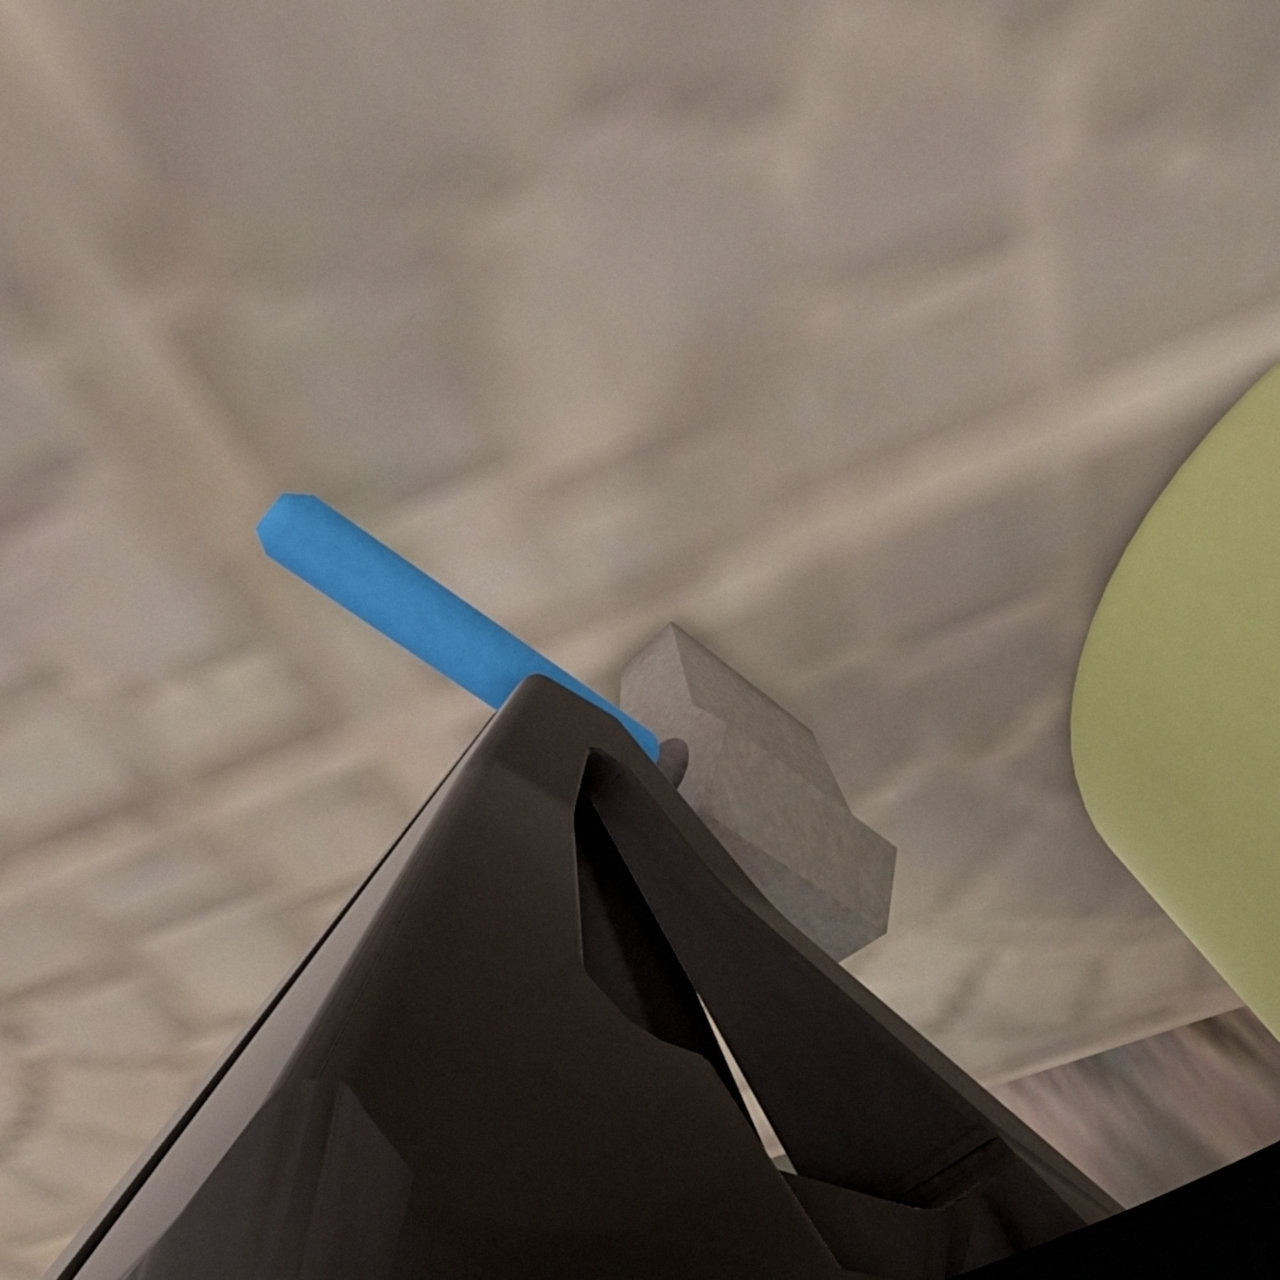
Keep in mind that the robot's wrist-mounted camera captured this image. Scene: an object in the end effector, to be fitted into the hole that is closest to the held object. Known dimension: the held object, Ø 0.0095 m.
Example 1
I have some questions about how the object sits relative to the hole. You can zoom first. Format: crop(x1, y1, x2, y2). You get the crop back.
crop(460, 540, 860, 940)
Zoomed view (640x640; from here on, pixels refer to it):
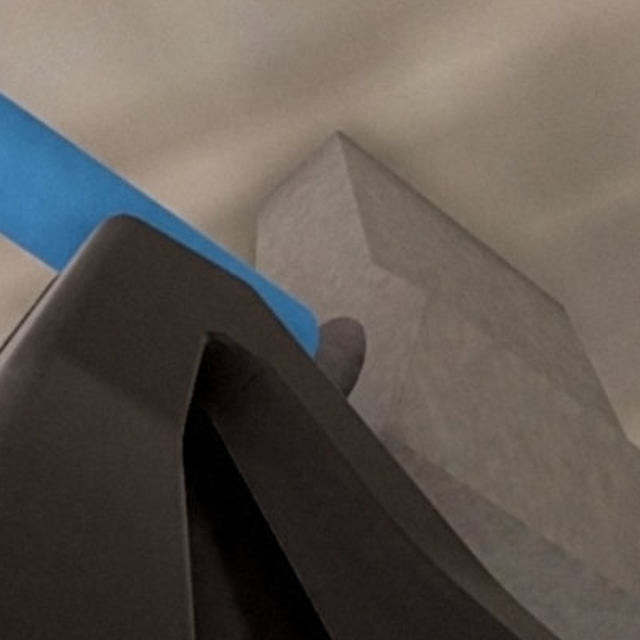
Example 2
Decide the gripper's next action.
Shift the object 8 mm away from the camera. Then guide it straight in.
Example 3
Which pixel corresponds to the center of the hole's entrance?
[316, 377]
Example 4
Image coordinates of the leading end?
[286, 359]
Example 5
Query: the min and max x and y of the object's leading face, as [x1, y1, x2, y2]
[249, 312, 324, 408]
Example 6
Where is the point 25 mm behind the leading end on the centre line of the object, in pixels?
[56, 201]
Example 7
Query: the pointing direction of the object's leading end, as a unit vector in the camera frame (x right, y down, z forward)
[0.73, 0.56, 0.39]
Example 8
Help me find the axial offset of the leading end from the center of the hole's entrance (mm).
8 mm
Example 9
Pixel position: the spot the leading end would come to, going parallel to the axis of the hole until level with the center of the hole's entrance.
[354, 405]
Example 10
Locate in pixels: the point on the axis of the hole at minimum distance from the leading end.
[251, 334]
